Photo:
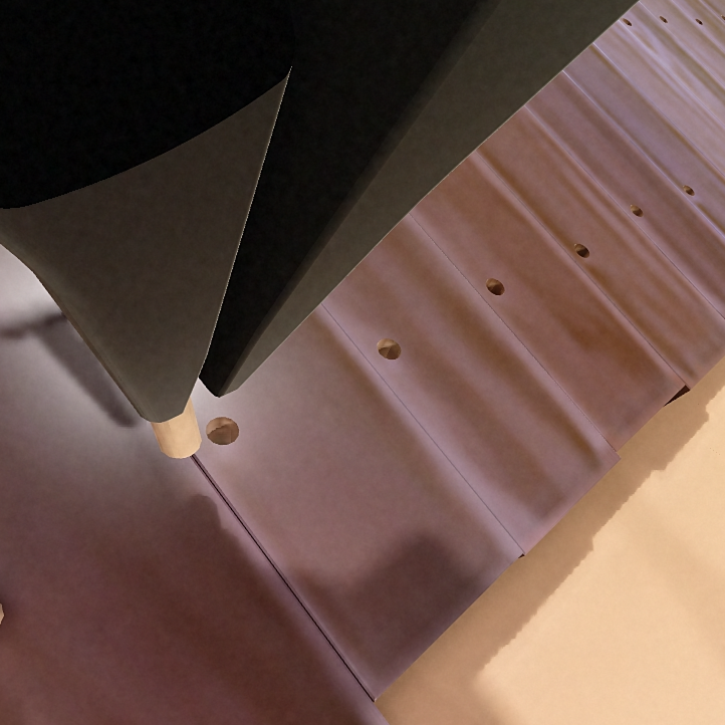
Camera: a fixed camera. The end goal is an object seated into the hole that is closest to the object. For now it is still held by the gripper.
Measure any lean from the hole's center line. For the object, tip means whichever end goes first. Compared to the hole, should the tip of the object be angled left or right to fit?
Left.
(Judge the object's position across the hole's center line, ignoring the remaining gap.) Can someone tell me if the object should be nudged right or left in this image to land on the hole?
It should be nudged right.
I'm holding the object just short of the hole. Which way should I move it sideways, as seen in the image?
Right.
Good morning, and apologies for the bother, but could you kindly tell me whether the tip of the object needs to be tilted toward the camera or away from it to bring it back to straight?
Away
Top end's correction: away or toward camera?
toward
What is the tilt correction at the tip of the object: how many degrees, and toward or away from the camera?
14° away from the camera
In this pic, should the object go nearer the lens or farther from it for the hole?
Farther
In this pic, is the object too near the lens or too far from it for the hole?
Too near
